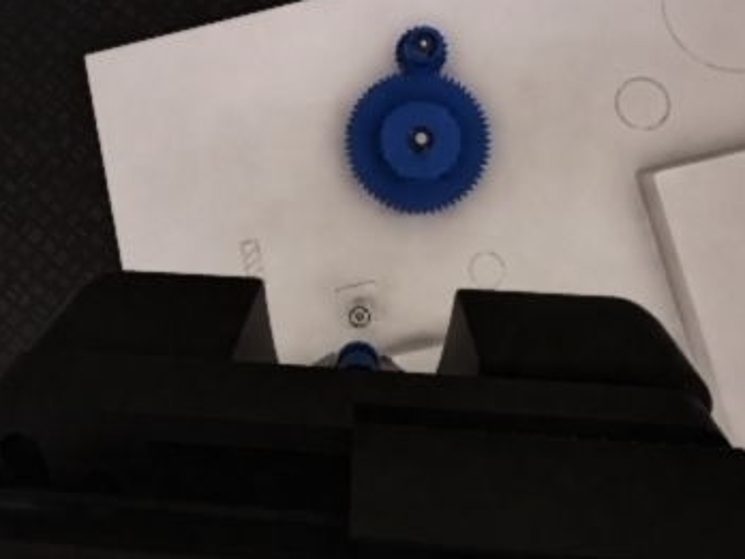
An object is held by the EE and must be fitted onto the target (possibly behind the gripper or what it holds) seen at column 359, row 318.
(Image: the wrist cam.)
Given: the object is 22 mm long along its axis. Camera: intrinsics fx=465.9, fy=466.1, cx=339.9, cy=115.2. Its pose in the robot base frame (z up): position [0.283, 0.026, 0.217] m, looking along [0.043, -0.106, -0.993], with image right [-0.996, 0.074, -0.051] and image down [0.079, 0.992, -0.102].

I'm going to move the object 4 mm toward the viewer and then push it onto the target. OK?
Yes. It's already straight, so go ahead.
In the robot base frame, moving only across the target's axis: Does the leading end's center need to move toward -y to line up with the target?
Yes
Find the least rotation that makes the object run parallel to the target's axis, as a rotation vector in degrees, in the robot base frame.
[2, 0, 0]
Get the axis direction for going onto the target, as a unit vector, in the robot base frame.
[0.00, 0.00, -1.00]
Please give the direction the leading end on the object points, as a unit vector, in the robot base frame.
[0.00, -0.03, -1.00]
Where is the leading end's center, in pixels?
[358, 363]
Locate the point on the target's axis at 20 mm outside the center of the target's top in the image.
[359, 336]
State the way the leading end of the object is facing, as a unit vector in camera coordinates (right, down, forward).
[0.05, 0.07, 1.00]
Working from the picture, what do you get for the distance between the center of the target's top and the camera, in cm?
20.4 cm
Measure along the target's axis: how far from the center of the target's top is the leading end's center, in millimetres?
Hard to tell at this size: about 17 to 39 mm. A closer look would settle it.
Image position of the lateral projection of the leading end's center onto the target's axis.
[358, 350]
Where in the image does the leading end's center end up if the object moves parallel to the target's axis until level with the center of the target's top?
[359, 328]
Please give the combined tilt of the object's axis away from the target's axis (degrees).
2
